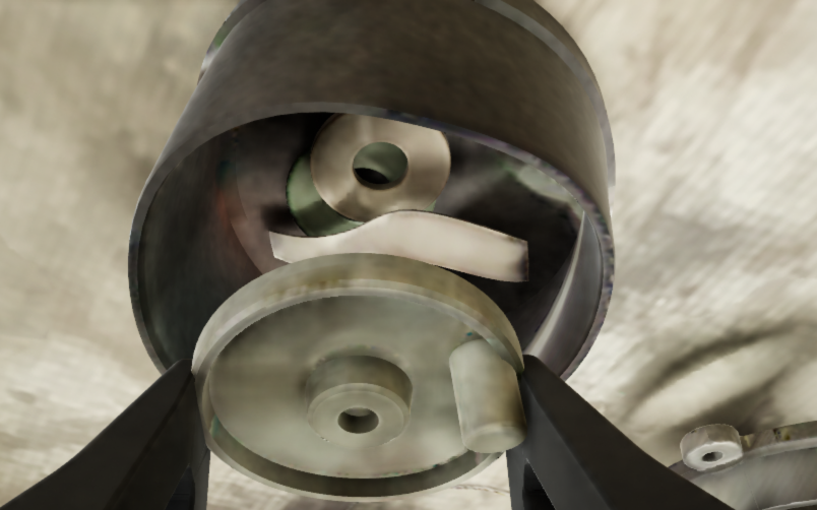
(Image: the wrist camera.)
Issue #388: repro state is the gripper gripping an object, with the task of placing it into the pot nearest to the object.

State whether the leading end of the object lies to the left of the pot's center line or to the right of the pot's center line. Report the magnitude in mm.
0.4 mm left
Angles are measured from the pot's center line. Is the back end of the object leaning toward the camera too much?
No
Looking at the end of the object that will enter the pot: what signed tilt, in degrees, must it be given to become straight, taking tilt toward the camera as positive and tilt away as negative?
-2°
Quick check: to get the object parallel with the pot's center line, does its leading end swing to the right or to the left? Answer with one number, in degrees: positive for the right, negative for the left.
-1
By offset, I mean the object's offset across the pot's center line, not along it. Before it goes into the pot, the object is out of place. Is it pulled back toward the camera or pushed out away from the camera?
Pulled back
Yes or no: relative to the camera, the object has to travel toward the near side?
No
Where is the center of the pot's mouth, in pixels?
(359, 322)
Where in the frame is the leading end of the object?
(357, 375)
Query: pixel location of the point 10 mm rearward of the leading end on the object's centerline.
(356, 433)
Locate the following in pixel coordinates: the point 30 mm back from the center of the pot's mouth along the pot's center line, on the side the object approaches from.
(361, 485)
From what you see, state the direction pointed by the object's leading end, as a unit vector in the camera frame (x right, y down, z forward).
[0.01, -0.70, 0.72]
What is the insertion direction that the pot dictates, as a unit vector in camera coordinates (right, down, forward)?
[-0.01, -0.68, 0.74]
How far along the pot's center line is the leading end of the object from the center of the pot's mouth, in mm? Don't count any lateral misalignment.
13.9 mm
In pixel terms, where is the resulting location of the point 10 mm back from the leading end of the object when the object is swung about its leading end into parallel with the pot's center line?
(358, 432)
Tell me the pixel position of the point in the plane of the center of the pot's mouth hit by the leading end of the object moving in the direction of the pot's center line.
(356, 307)
